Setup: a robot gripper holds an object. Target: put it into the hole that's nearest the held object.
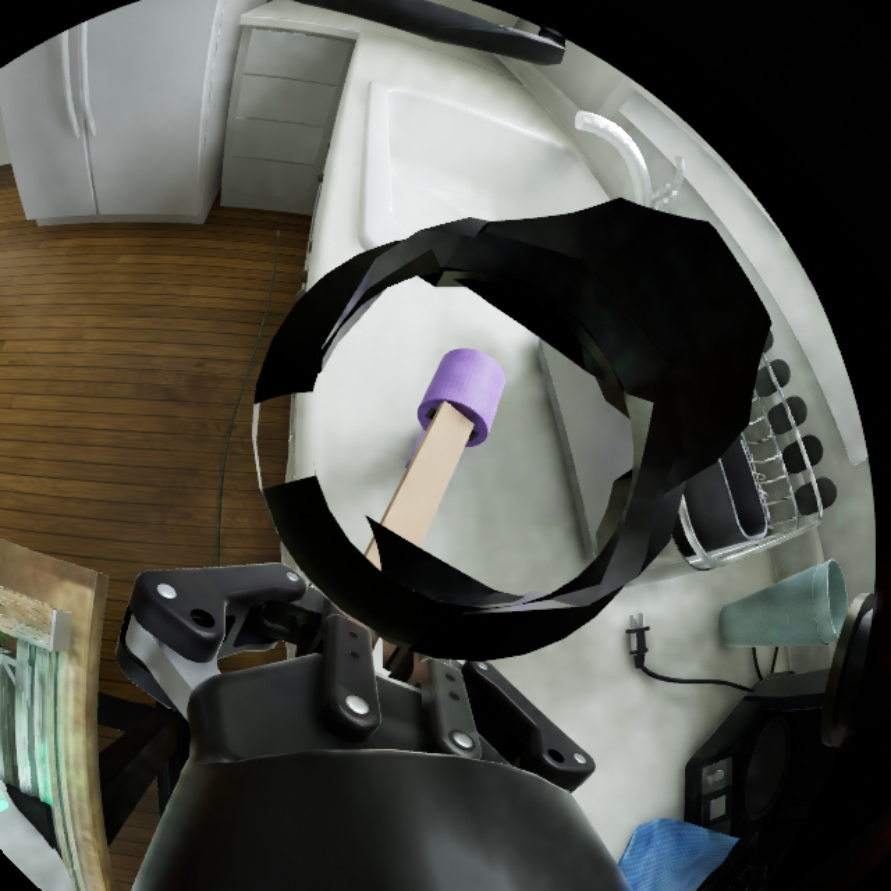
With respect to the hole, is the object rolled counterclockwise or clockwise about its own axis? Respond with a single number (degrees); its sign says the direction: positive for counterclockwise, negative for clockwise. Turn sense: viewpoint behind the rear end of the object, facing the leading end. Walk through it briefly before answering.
Across its leading end, its midline runs from (442, 402) to (472, 425)
Matched to the hole, that would run from (440, 403) to (474, 424)
So it's rolled about 12° clockwise
So: -12

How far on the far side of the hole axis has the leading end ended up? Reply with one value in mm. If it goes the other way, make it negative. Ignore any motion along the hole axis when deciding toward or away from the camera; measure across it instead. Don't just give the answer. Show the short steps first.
Leading end at (457, 414), hole at (451, 424)
Gap along the axis ≈ 1.9 mm
Pushed straight in, it lands at (458, 411)
Its miss has a component of 14.6 px towards the camera
Scale that way ≈ 1.03 px/mm
Offset = 14.6 / 1.03 = 14.2 mm
So: -14.2

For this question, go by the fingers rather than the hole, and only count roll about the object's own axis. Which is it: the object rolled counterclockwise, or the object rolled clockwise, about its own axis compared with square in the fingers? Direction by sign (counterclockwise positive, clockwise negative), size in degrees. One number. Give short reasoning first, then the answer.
Across its leading end, its midline runs from (442, 402) to (472, 425)
Square in the fingers, that would run from (440, 403) to (473, 424)
So it's rolled about 11° clockwise
So: -11

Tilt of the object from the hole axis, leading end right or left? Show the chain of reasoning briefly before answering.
Leading end at (457, 414)
50 mm back along its center line: (422, 488)
If it were straight, that would be at (427, 490)
The difference has a component of 5.6 px left
At about 2.03 px/mm, that's 5.6 / 2.03 = 2.8 mm
Its rear end leans asin(2.8 / 50) = 3° that way, so its leading end points right
So: right

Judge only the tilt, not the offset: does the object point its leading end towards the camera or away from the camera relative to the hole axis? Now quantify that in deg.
0 deg

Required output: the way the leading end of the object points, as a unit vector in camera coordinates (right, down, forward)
[0.36, -0.77, 0.53]

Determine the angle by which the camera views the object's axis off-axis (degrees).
54 deg

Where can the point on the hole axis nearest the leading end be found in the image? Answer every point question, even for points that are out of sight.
(450, 427)
